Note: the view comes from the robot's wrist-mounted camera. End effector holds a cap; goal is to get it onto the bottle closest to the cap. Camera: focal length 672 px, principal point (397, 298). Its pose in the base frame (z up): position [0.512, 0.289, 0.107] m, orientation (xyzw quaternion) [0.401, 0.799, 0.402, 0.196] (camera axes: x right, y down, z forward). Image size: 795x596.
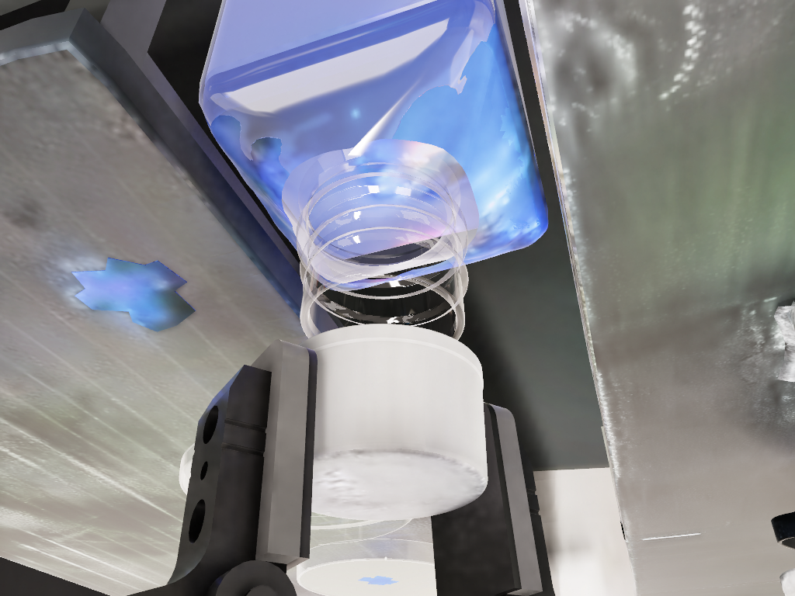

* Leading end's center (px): (381, 377)
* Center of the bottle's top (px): (382, 326)
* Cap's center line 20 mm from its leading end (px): (380, 472)
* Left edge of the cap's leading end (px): (280, 376)
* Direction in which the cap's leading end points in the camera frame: [-0.01, -0.82, 0.57]
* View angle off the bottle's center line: 56 deg
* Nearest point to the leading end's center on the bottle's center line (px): (382, 361)
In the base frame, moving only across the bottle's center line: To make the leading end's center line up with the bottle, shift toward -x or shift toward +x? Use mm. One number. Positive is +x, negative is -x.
-4.9
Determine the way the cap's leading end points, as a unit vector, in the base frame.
[-0.03, -0.02, -1.00]
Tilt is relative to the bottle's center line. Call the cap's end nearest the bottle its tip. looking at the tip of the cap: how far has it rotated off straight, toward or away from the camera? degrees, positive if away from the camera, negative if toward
-2°
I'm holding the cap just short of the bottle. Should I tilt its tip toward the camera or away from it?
Away from the camera.
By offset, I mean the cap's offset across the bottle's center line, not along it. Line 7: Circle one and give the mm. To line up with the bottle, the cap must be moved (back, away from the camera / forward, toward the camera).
Forward, toward the camera, 5.9 mm
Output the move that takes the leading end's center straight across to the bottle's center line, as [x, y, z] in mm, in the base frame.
[-4.9, -3.3, 0.0]
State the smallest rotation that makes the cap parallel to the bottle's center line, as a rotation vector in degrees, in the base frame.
[1, -2, 0]
